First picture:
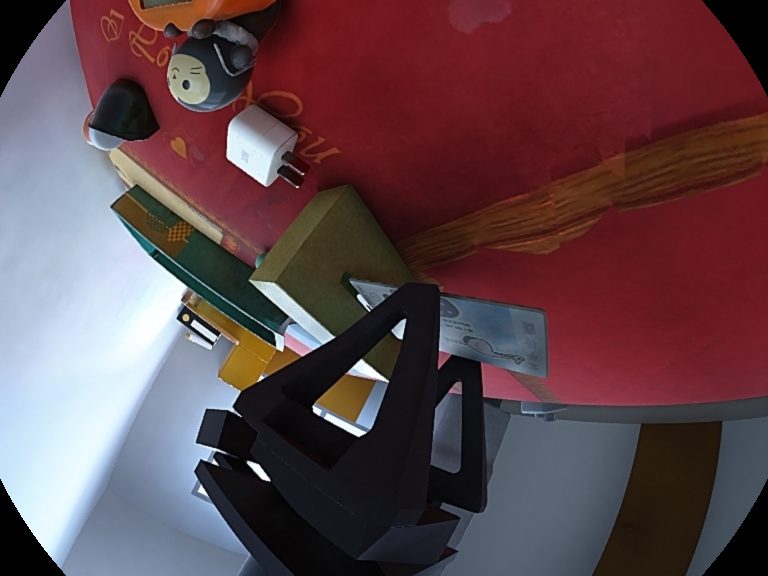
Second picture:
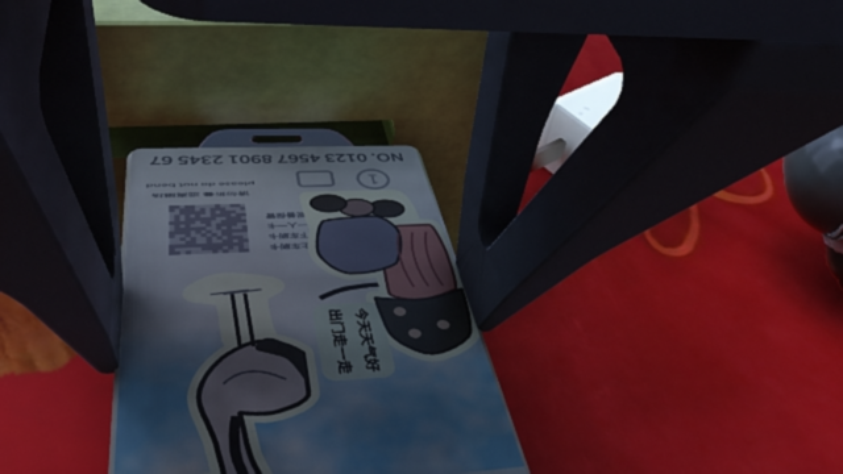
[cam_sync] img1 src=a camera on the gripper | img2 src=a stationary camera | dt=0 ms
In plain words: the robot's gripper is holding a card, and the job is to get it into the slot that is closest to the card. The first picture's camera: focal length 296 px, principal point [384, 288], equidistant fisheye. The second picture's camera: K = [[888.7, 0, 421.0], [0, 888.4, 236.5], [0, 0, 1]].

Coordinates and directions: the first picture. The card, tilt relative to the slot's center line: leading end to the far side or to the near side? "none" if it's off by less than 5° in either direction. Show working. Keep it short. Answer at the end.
Leading end at [367, 308]
50 mm back along its center line: [446, 328]
If it were straight, that would be at [449, 320]
The difference has a component of 0.8 px to the near side
At about 1.0 px/mm, that's 0.8 / 1.0 = 0.8 mm
Its rear end leans asin(0.8 / 50) = 1° that way, so its leading end points to the far side
So: none
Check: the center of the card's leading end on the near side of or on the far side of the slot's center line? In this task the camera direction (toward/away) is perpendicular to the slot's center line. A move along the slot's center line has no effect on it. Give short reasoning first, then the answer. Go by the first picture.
The first picture: leading end at [367, 308], slot at [373, 309]
The second picture: leading end at [275, 130], slot at [245, 138]
Let g be the gap along the axis, d the offset away from the first picture's camera, and s the offset downward in the first picture
s ≈ -0.2 mm
In the first picture it looks -3.4 mm out along the axis: 0.75 g + 0.66 d = -3.4
In the second picture it looks 6.1 mm across the axis (right is positive): -0.92 d - 0.39 s = 6.1
Solving: g = 1.2 mm, d = -6.5 mm
So: Near side
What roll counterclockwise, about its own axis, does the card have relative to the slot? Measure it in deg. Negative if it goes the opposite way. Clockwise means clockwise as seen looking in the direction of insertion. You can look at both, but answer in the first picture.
-1
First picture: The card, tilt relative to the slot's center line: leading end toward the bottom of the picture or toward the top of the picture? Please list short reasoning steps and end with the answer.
Leading end at [367, 308]
50 mm back along its center line: [446, 328]
If it were straight, that would be at [449, 320]
The difference has a component of 7.6 px toward the bottom of the picture
At about 2.24 px/mm, that's 7.6 / 2.24 = 3.4 mm
Its rear end leans asin(3.4 / 50) = 4° that way, so its leading end points toward the top of the picture
So: Up
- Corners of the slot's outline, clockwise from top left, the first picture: [346, 269], [400, 331], [395, 342], [338, 281]
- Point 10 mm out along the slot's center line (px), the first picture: [387, 312]
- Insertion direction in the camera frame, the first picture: [-0.77, -0.07, 0.64]
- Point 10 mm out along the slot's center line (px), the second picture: [249, 171]
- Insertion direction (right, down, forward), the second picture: [-0.21, -0.71, 0.67]
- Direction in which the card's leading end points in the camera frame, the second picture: [-0.20, -0.66, 0.72]
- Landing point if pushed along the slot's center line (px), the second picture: [274, 126]
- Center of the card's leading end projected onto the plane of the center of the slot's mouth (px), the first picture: [365, 308]
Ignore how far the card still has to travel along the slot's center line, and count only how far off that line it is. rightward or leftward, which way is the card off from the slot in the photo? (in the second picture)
rightward
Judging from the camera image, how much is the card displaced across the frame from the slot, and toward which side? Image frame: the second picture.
6.1 mm toward the right
